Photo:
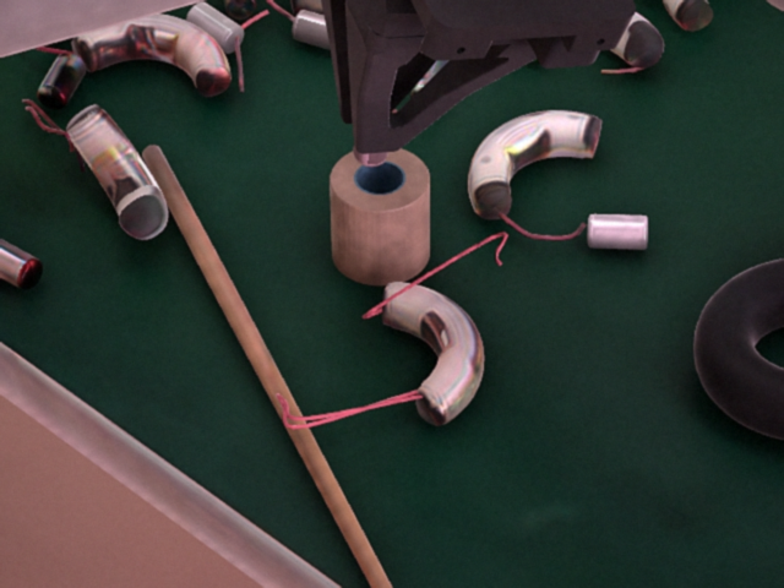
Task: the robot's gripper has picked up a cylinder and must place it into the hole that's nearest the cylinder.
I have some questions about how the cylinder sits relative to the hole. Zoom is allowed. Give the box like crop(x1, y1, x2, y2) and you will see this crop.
crop(310, 100, 440, 230)
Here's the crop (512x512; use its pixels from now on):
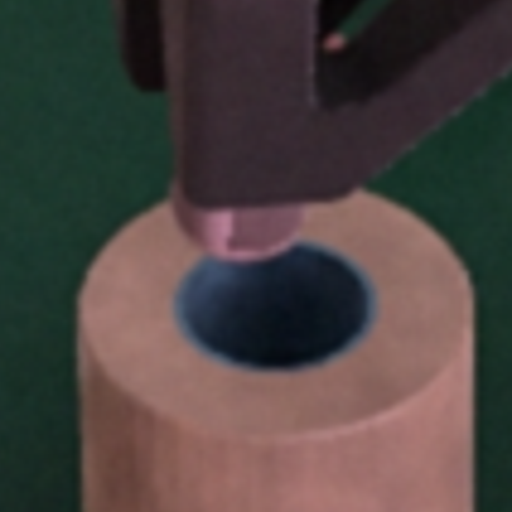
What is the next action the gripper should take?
Swing the cylinder's top 5 degrees left and 8 degrees to the far side, pivoting on its lower end. Move the cylinder 2.9 mm right. Then push it straight in.
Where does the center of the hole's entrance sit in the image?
(275, 305)
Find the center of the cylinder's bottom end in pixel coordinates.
(237, 215)
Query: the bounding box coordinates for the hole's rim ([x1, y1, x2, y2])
[183, 244, 368, 366]
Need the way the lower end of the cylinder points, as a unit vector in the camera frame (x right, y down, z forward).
[-0.08, 0.62, 0.78]
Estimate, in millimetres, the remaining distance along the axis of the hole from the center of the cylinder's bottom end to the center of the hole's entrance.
10.5 mm
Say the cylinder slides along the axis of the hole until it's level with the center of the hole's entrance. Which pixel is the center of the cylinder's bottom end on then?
(239, 316)
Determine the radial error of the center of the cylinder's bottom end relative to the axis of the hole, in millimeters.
3.2 mm
